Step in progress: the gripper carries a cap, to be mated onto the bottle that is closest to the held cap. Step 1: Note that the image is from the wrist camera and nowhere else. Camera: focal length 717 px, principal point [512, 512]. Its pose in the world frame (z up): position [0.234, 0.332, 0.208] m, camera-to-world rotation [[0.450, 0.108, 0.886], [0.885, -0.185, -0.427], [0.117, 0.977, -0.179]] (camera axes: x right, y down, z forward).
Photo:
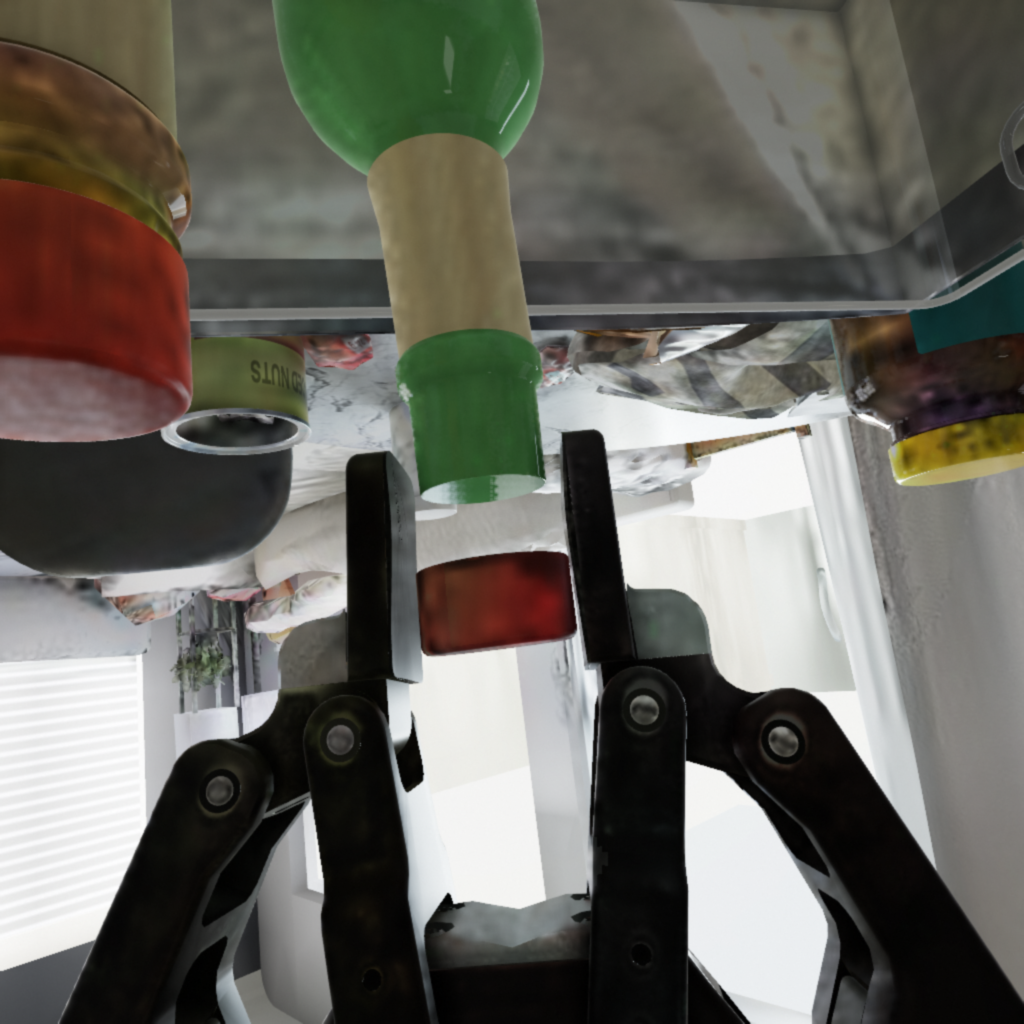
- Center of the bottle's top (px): [484, 490]
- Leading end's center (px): [492, 565]
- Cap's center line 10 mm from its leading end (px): [499, 628]
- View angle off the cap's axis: 82 degrees
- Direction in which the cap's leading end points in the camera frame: [-0.12, -0.97, 0.21]
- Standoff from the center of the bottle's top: 13.2 mm
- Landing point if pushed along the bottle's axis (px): [483, 485]
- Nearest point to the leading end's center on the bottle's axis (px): [492, 568]
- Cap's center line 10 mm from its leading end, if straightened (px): [499, 628]

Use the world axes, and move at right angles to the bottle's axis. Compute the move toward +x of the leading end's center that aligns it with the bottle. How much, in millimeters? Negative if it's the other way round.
3.6

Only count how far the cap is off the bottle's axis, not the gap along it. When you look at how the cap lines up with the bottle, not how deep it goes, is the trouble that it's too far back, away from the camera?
No

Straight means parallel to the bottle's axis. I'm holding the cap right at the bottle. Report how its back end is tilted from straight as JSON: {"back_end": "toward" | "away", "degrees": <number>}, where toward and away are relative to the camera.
{"back_end": "toward", "degrees": 2}

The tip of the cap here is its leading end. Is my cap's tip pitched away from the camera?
Yes.

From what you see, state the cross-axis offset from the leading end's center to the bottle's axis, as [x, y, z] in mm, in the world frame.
[3.6, -1.8, 0.0]

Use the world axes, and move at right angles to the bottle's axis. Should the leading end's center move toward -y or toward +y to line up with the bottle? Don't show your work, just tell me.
-y

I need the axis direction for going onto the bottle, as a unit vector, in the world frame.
[0.00, 0.00, -1.00]

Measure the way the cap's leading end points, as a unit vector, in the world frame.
[0.02, -0.02, -1.00]
